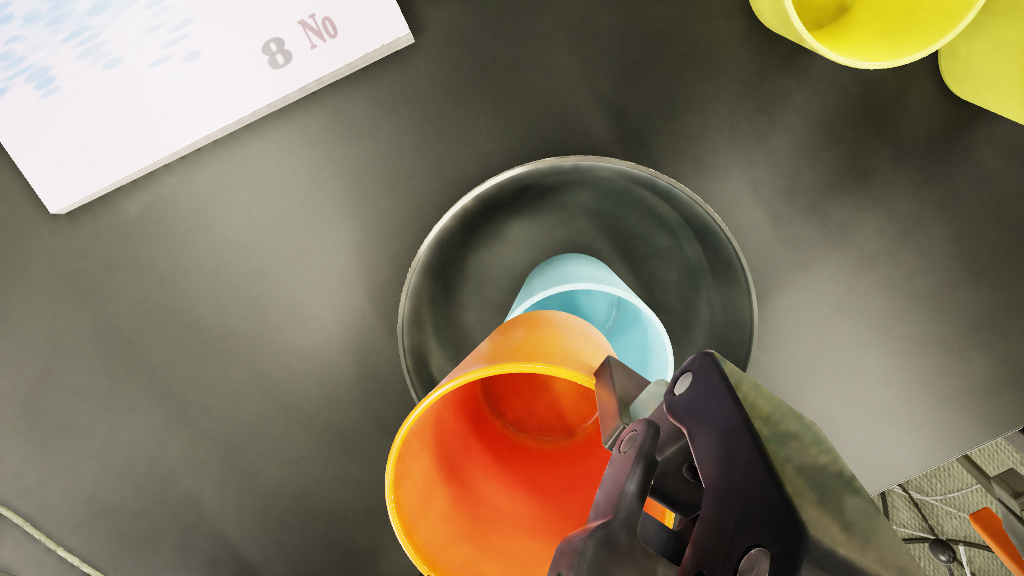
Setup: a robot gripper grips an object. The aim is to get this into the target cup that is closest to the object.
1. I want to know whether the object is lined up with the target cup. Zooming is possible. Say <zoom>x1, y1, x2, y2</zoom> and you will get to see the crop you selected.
<zoom>240, 56, 760, 576</zoom>
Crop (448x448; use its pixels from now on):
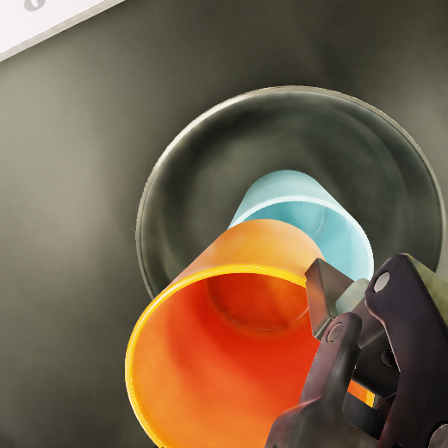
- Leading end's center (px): (264, 276)
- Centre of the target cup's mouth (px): (294, 270)
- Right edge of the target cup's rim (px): (369, 263)
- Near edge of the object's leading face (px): (258, 217)
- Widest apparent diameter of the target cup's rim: 149 px
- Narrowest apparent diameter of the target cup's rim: 133 px
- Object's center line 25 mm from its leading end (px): (260, 301)
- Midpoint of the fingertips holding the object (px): (258, 357)
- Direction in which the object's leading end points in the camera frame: [0.11, -0.27, 0.96]
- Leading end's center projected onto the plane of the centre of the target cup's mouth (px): (263, 248)
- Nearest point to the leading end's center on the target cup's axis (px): (298, 300)
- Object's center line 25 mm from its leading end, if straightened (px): (266, 304)
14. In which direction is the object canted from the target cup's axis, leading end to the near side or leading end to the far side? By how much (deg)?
4 deg to the far side
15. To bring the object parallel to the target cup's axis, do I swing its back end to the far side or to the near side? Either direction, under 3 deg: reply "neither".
Far side
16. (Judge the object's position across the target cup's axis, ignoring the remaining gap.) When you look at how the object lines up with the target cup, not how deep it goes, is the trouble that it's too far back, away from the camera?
No
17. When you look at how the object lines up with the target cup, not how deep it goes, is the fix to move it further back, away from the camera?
Yes
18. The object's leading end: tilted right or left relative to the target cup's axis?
Right
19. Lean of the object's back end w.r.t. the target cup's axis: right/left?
Left
